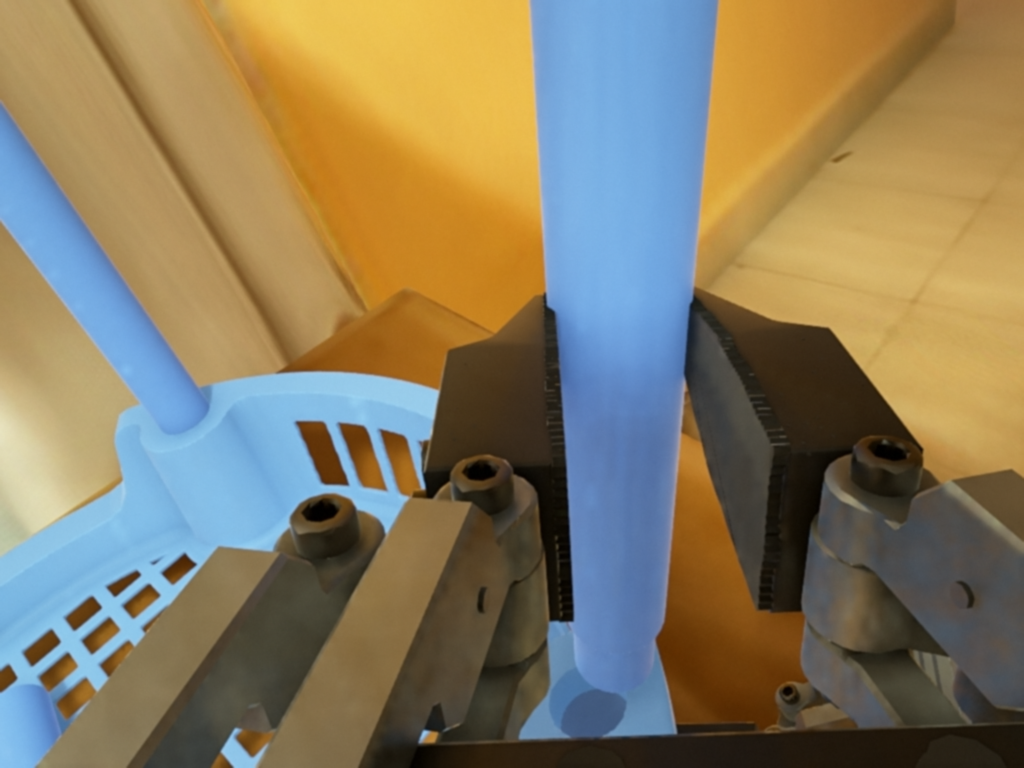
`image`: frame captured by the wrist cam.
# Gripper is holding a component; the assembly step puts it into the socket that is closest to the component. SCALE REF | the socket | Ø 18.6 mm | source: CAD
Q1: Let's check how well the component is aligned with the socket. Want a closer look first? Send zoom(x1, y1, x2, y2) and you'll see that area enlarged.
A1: zoom(410, 398, 780, 768)
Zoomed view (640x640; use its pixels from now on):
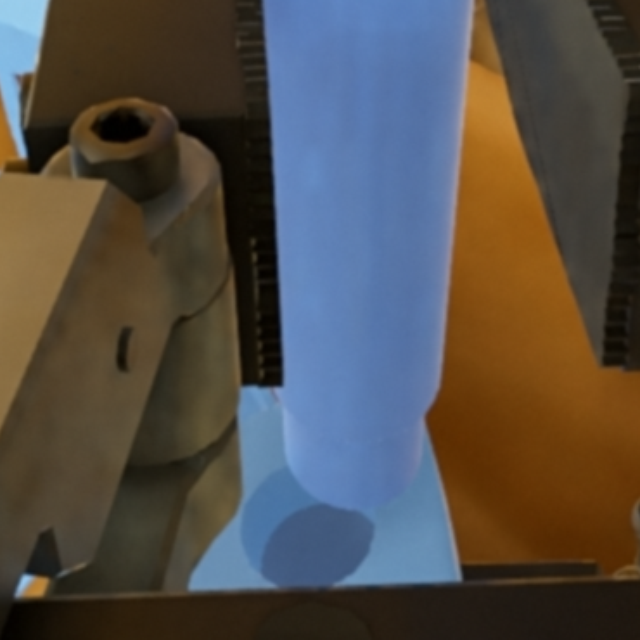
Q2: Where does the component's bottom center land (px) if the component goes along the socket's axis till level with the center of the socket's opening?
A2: [368, 495]
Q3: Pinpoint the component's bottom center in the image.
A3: [352, 449]
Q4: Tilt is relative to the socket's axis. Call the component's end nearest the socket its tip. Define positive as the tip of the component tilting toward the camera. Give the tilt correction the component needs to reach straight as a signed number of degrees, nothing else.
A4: 4
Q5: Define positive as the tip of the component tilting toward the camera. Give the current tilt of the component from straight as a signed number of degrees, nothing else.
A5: -4
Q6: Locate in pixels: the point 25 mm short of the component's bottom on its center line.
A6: [354, 342]
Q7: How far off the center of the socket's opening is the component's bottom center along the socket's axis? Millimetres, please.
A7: 12.2 mm
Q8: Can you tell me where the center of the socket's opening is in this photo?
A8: [307, 524]
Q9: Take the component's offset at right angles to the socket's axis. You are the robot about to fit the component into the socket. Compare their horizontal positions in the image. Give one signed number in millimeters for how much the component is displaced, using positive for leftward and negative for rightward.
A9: -9.4 mm
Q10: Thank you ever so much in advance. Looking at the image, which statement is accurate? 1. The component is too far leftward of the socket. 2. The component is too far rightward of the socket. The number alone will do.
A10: 2
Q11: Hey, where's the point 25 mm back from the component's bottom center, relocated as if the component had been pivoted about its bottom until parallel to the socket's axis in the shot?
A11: [315, 343]
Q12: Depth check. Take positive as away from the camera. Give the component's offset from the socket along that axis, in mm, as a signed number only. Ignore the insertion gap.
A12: +0.6
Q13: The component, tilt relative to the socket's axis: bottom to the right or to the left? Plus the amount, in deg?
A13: 10° left
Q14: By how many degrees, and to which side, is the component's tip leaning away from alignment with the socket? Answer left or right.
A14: 10 degrees, left
